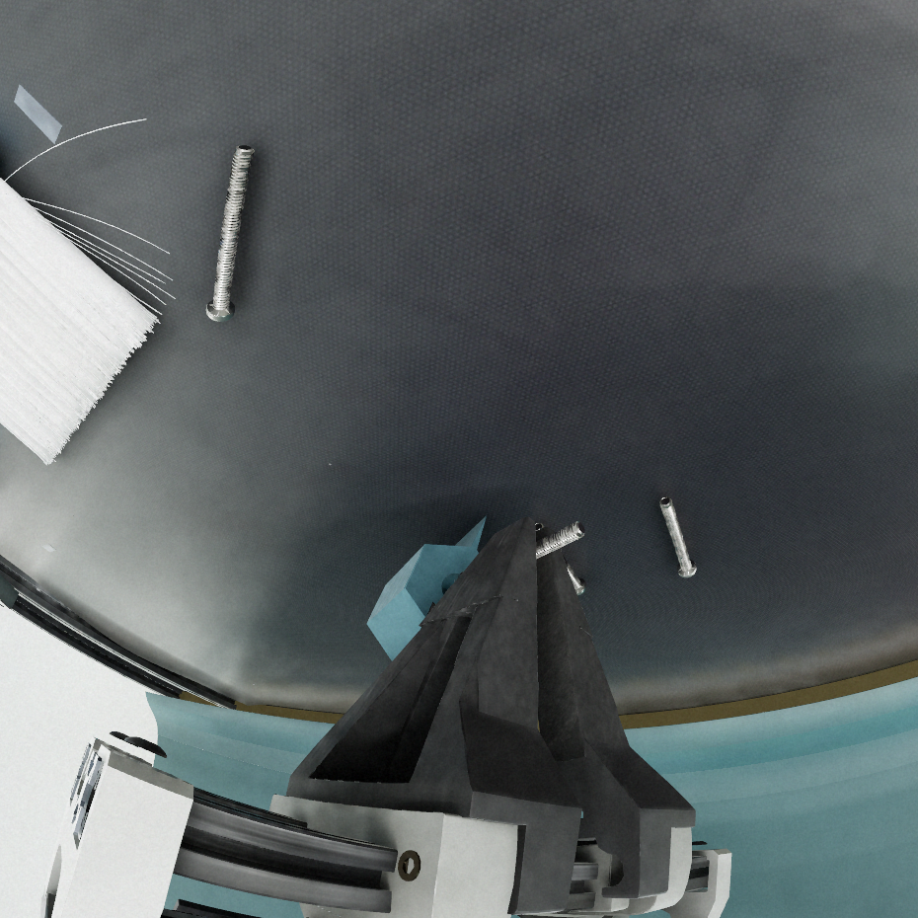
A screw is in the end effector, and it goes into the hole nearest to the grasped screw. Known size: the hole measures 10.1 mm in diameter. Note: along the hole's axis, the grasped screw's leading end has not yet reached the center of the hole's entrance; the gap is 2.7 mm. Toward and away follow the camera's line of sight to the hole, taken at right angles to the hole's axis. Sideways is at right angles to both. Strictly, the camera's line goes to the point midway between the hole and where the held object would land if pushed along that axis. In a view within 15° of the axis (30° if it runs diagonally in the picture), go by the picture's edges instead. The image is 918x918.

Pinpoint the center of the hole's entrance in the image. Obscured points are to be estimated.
(457, 589)
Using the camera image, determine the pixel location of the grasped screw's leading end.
(460, 585)
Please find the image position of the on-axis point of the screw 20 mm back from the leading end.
(512, 562)
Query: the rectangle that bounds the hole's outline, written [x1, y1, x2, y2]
[441, 573, 473, 605]
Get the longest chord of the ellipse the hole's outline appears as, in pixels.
35
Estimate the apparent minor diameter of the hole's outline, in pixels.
29
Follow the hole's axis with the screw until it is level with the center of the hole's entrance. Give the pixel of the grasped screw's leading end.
(456, 589)
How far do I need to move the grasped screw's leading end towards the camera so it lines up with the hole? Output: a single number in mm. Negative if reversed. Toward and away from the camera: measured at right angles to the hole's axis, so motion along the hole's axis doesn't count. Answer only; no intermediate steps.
-0.2
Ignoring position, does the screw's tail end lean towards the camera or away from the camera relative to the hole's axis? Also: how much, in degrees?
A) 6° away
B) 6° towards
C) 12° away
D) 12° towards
C
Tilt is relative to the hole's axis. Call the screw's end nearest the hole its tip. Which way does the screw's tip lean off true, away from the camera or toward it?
Toward
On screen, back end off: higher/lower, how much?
Lower, 10°
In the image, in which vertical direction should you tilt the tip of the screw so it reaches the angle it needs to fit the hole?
Down
